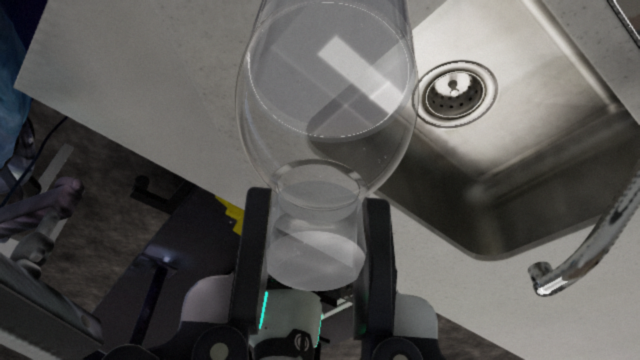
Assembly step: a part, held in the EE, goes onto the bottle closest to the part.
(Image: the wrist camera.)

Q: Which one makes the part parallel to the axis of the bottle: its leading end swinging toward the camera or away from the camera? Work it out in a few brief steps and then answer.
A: Leading end at (316, 215)
10 mm back along its center line: (315, 241)
If it were straight, that would be at (313, 242)
The difference has a component of 1.5 px toward the camera
At about 1.92 px/mm, that's 1.5 / 1.92 = 0.8 mm
Its rear end leans asin(0.8 / 10) = 5° that way, so its leading end points away from the camera
=> Toward
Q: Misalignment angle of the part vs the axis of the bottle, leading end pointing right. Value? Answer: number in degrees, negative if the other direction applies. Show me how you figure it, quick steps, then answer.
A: Leading end at (316, 215)
10 mm back along its center line: (315, 241)
If it were straight, that would be at (313, 242)
The difference has a component of 1.8 px right
At about 3.44 px/mm, that's 1.8 / 3.44 = 0.5 mm
Its rear end leans asin(0.5 / 10) = 3° that way, so its leading end points left
=> -3
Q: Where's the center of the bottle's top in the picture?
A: (317, 199)
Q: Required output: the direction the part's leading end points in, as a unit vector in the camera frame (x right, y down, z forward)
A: [0.01, -0.69, 0.72]
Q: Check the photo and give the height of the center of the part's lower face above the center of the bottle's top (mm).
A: 6.9 mm
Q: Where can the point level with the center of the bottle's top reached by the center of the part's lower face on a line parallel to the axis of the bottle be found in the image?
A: (317, 198)
